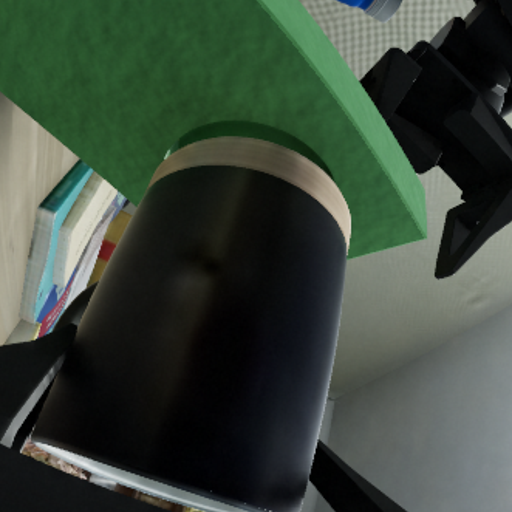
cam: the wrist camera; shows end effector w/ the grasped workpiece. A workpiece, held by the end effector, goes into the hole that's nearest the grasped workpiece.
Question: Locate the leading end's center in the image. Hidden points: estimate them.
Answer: (248, 212)
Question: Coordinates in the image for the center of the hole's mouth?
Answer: (247, 194)
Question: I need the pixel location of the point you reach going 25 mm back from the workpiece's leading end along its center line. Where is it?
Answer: (232, 264)
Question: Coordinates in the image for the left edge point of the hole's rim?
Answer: (160, 168)
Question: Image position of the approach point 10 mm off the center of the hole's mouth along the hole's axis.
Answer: (242, 210)
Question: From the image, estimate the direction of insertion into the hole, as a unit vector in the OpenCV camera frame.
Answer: [0.30, -0.82, 0.50]
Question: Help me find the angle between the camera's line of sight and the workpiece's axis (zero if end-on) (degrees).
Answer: 50
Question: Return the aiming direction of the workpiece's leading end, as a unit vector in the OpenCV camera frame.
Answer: [0.30, -0.83, 0.47]
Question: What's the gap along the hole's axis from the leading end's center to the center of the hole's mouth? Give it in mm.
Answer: 27.3 mm
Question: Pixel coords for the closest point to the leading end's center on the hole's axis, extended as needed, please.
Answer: (232, 239)
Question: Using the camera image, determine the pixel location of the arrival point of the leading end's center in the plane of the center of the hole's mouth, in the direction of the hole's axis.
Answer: (262, 166)
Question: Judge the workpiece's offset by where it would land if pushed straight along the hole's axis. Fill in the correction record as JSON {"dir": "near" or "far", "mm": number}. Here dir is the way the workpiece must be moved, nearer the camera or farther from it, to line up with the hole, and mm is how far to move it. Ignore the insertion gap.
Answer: {"dir": "far", "mm": 19.0}
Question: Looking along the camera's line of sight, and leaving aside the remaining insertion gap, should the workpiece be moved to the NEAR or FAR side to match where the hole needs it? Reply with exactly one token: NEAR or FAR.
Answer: FAR
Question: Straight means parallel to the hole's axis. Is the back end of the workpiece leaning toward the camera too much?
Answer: No
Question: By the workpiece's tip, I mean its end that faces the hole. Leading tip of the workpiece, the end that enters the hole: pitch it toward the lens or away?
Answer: Away
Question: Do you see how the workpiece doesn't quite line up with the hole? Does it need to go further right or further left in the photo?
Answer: It needs to go further left.
